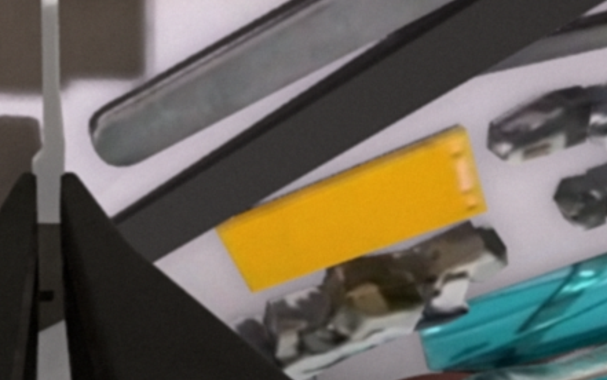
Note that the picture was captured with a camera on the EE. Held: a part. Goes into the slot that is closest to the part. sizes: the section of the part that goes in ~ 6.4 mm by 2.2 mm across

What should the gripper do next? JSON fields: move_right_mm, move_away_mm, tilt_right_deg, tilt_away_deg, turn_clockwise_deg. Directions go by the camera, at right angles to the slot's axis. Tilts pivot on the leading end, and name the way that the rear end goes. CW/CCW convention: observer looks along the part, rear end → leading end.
{"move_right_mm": -3.4, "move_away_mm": -0.1, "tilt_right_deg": 0, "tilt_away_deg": 19, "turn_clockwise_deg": 0}
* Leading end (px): (48, 219)
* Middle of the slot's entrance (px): (37, 296)
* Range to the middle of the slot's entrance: 14.0 cm
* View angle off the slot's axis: 42°
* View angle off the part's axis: 30°
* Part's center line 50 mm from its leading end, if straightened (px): (38, 0)
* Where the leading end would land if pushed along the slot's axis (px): (52, 294)
